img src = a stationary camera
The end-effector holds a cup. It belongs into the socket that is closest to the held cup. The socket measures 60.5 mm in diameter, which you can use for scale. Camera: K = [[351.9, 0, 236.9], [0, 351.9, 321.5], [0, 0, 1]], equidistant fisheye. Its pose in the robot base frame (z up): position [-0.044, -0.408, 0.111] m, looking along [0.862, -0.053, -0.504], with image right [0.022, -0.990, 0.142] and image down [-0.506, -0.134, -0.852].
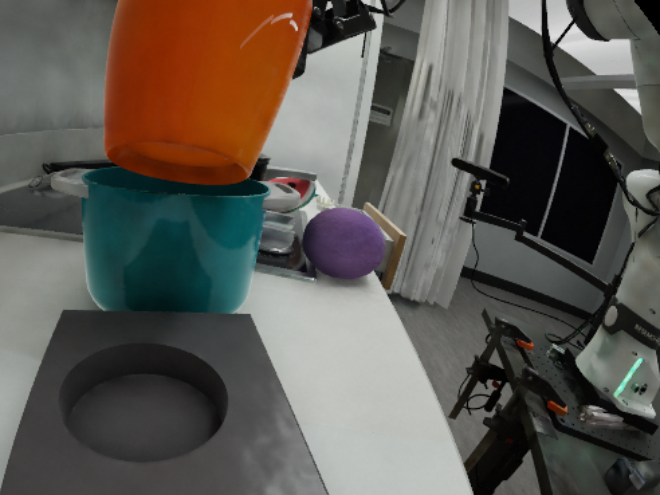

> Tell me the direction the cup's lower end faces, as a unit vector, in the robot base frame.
[-0.37, 0.01, -0.93]
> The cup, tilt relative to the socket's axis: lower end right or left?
left
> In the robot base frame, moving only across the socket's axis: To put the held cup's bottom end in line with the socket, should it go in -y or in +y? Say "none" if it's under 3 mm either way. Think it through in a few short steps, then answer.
Move right ≈ -8.3 mm, along [0.21, -0.98, 0.00]
Move away from the camera ≈ -33.3 mm, along [0.98, 0.21, 0.00]
y: -8.3 × -0.98 + -33.3 × 0.21 = 1.1 mm
Answer: none
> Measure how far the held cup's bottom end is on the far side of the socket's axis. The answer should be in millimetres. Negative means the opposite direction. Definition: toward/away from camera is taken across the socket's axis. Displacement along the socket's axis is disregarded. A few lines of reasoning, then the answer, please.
Lower end at (176, 166), socket at (142, 392)
Gap along the axis ≈ 71.6 mm
Pushed straight in, it lands at (164, 339)
Its miss has a component of 52.9 px away from the camera
Scale that way ≈ 1.59 px/mm
Offset = 52.9 / 1.59 = 33.3 mm
Answer: 33.3
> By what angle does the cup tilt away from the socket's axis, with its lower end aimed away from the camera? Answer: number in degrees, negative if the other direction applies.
-21
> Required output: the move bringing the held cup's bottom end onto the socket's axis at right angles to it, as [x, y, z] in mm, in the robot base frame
[-34.3, 1.3, 0.0]
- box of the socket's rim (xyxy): [58, 343, 227, 462]
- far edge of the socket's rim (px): (145, 343)
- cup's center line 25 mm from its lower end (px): (189, 103)
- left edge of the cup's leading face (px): (104, 157)
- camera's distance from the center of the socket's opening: 12.6 cm
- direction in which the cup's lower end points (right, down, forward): [-0.16, 0.98, 0.15]
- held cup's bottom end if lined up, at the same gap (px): (147, 179)
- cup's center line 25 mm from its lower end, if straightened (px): (185, 96)
